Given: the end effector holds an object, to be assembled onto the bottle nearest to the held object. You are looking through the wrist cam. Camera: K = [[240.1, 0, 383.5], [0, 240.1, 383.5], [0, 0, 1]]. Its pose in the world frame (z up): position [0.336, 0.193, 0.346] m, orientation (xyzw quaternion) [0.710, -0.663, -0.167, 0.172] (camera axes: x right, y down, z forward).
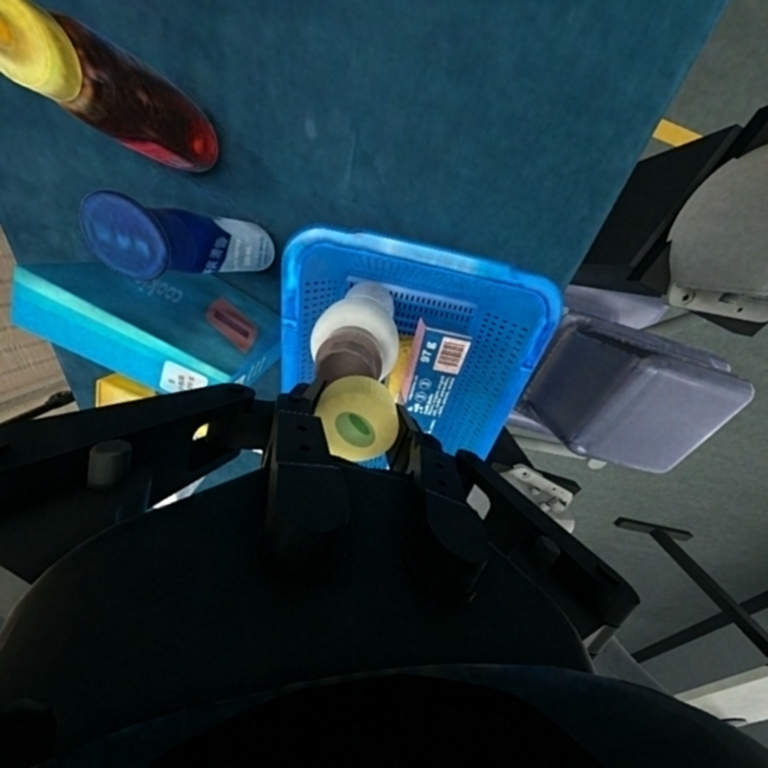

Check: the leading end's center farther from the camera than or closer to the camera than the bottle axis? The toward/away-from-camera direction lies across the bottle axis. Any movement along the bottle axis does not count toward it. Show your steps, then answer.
Leading end at [357, 409], bottle at [344, 377]
Gap along the axis ≈ 15.4 mm
Pushed straight on, it lands at [360, 394]
Its miss has a component of 12.3 px farther from the camera
Scale that way ≈ 1.52 px/mm
Offset = 12.3 / 1.52 = 8.1 mm
Final answer: Farther
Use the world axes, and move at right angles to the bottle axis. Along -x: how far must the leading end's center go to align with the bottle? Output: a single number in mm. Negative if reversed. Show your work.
Move right ≈ -11.1 mm, along [-0.22, -0.98, 0.00]
Move farther from the camera ≈ -8.1 mm, along [-0.98, 0.22, 0.00]
x: -11.1 × -0.22 + -8.1 × -0.98 = 10.4 mm
Final answer: -10.4
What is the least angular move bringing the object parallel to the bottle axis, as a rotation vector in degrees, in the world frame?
[-3, -1, 0]
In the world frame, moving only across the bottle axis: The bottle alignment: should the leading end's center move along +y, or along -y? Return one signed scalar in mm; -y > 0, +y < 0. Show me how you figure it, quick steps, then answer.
Move right ≈ -11.1 mm, along [-0.22, -0.98, 0.00]
Move farther from the camera ≈ -8.1 mm, along [-0.98, 0.22, 0.00]
y: -11.1 × -0.98 + -8.1 × 0.22 = 9.1 mm
Final answer: -9.1
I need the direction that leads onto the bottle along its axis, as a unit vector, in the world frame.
[0.00, 0.00, -1.00]
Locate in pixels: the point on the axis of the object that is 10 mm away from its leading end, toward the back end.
[356, 420]
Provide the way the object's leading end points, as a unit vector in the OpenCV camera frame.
[-0.04, -0.46, 0.89]
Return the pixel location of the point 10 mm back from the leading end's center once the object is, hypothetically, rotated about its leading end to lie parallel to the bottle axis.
[355, 420]
